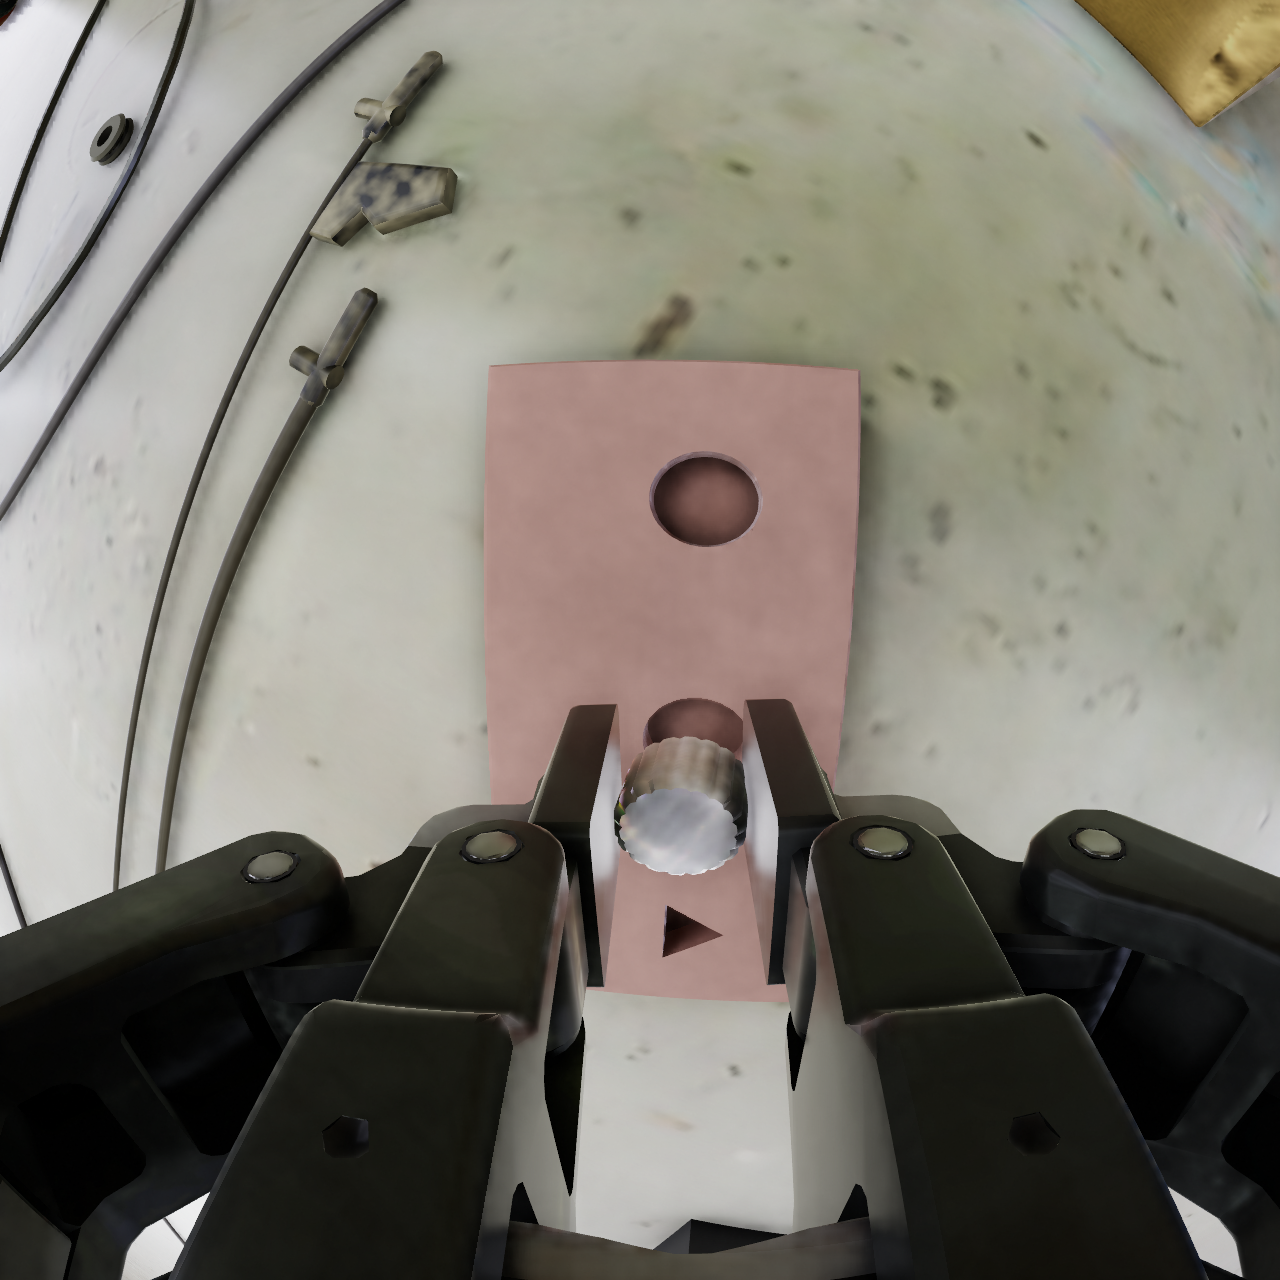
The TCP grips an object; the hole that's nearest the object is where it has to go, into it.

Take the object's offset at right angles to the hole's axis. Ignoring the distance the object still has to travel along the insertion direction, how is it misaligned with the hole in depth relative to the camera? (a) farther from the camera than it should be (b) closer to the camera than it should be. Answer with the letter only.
b
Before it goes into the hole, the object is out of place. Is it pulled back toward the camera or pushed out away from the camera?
Pulled back
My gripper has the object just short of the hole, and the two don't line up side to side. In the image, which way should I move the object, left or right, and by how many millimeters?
Right, 1 mm
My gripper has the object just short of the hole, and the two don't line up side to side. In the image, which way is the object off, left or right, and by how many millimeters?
Left, 1 mm
